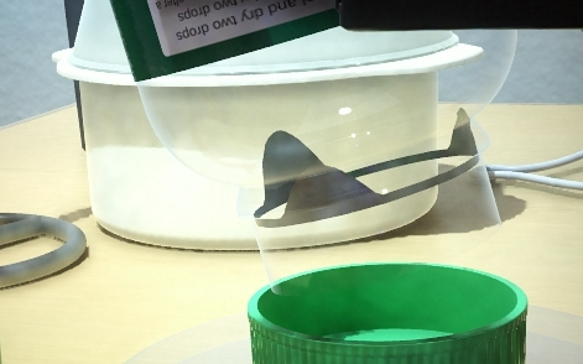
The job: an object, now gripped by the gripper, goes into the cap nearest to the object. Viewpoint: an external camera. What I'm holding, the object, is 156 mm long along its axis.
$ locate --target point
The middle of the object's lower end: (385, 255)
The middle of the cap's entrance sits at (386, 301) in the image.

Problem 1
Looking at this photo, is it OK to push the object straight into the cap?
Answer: Not yet. Tilt the object's rear end 14° right and 4° closer to the camera, pivoting on its lower end. Then push it straight in.
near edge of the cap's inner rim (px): (387, 341)
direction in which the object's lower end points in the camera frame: [0.29, 0.95, 0.13]
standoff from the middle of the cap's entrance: 10 mm
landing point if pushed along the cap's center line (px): (387, 301)
